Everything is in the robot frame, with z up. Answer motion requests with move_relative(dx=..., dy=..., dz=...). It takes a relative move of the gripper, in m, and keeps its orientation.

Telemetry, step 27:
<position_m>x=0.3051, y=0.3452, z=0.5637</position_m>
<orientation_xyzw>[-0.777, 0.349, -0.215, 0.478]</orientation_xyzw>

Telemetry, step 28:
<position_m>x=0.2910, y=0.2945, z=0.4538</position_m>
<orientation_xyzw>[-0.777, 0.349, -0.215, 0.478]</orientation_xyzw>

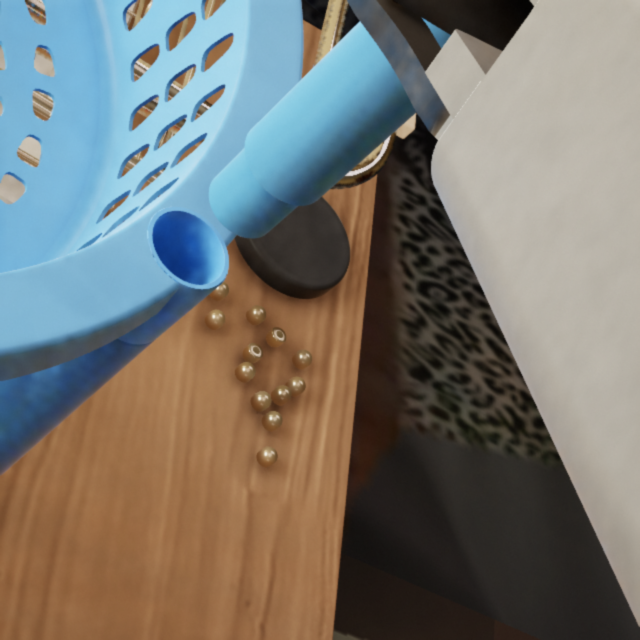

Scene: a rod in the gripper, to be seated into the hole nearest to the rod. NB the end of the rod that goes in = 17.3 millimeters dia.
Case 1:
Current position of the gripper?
x=0.2910, y=0.2945, z=0.4538

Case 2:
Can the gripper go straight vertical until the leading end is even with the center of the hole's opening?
move_relative(dx=0.0000, dy=0.0000, dz=-0.0223)

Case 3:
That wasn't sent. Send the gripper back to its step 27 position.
move_relative(dx=0.0141, dy=0.0507, dz=0.1099)

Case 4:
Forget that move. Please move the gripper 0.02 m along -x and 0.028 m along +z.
move_relative(dx=-0.0200, dy=0.0000, dz=0.0280)
